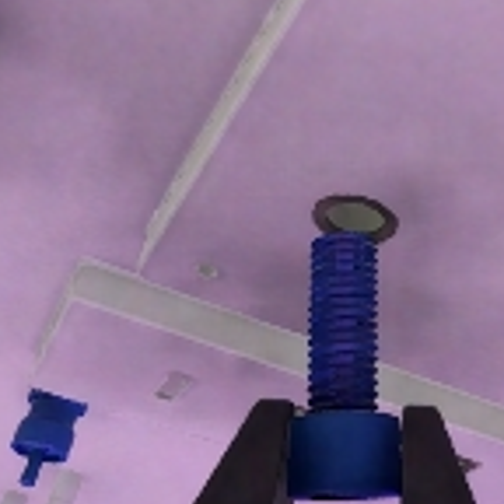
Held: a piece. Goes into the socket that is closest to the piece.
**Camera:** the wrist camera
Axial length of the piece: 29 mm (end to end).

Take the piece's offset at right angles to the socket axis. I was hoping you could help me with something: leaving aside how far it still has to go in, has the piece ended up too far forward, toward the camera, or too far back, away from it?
forward

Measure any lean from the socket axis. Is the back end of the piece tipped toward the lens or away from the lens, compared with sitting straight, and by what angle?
Away from the lens, 14°

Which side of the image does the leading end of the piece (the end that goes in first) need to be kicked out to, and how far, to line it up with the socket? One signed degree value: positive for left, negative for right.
-10°

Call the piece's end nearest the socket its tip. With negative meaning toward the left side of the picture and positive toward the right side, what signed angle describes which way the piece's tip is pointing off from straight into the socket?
-10°

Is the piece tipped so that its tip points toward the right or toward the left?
Its tip points toward the left.
